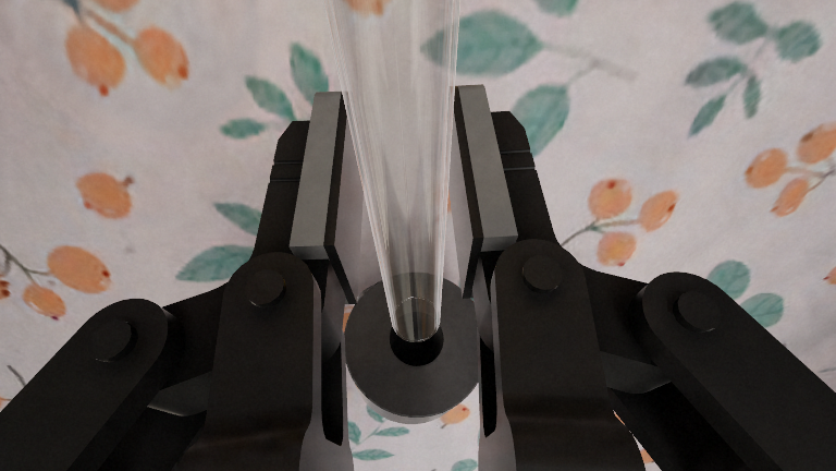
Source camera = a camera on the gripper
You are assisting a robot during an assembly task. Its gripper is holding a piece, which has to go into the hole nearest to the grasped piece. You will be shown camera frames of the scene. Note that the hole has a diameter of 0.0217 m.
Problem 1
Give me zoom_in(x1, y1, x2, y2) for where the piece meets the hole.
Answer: zoom_in(300, 200, 500, 400)
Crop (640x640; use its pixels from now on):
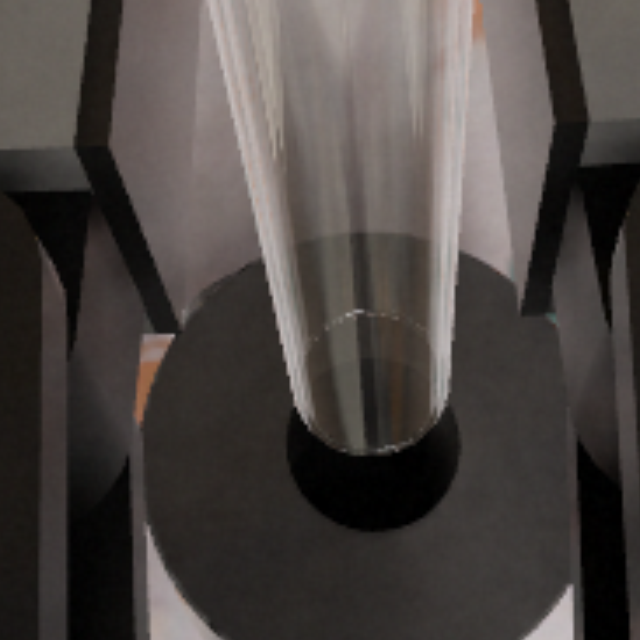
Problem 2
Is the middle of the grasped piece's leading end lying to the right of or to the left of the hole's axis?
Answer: Left
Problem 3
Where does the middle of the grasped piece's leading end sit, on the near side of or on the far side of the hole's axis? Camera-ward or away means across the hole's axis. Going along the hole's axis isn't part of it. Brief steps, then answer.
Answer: Leading end at (370,380), hole at (373,442)
Gap along the axis ≈ 1.6 mm
Pushed straight in, it lands at (369,384)
Its miss has a component of 55.2 px to the far side
Scale that way ≈ 7.82 px/mm
Offset = 55.2 / 7.82 = 7.1 mm
Final answer: Far side
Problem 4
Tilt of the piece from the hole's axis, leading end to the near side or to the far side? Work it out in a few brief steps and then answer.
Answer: Leading end at (370,380)
50 mm back along its center line: (355,183)
If it were straight, that would be at (404,219)
The difference has a component of 26.1 px to the far side
At about 9.77 px/mm, that's 26.1 / 9.77 = 2.7 mm
Its back end leans asin(2.7 / 50) = 3° that way, so its leading end points to the near side
Final answer: Near side
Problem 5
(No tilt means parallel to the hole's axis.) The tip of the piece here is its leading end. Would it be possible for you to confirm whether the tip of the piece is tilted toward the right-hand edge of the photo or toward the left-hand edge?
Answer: It is tilted toward the right-hand edge.
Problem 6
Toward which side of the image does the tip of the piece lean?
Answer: Right
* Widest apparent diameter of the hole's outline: 175 px
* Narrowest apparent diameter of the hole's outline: 172 px
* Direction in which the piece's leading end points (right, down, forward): [0.02, 0.54, 0.84]
